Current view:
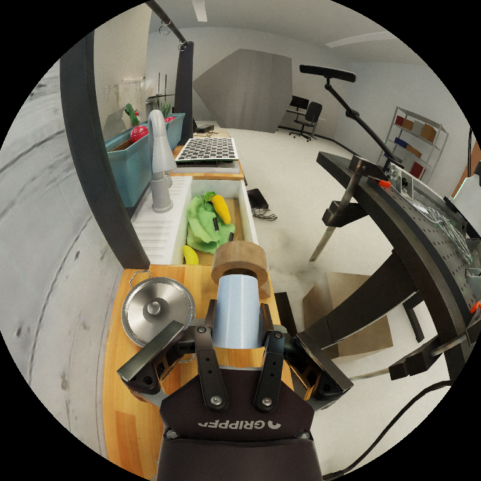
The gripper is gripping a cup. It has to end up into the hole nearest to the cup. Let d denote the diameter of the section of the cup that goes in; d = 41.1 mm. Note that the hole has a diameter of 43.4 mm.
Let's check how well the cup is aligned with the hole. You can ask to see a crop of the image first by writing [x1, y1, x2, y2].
[150, 190, 330, 370]
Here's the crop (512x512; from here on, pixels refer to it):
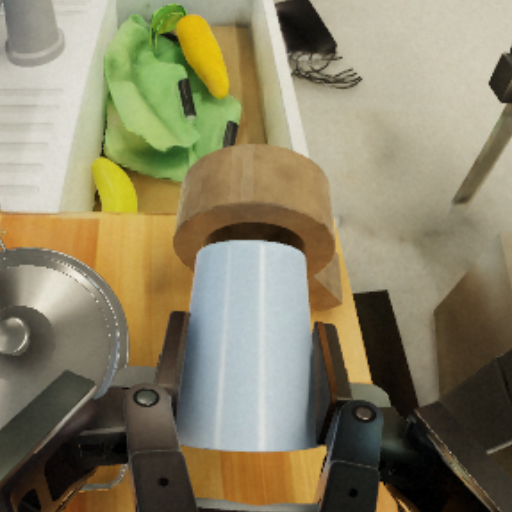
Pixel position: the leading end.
[251, 255]
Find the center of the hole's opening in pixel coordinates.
[254, 252]
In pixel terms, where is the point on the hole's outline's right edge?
[306, 253]
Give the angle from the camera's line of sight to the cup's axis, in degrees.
73.6°
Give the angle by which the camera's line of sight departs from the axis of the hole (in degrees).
58.0°
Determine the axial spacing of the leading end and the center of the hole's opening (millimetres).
18.4 mm
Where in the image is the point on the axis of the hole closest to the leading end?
[253, 290]
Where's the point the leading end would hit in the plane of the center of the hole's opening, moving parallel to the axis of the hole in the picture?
[252, 213]
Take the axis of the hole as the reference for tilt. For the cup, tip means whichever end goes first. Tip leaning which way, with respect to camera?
Toward the camera.
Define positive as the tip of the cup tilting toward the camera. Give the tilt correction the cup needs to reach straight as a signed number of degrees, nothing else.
-15.2
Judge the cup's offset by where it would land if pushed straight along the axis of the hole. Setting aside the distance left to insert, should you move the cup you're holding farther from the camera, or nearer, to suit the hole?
Farther
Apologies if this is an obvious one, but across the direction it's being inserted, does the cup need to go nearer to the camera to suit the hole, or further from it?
further
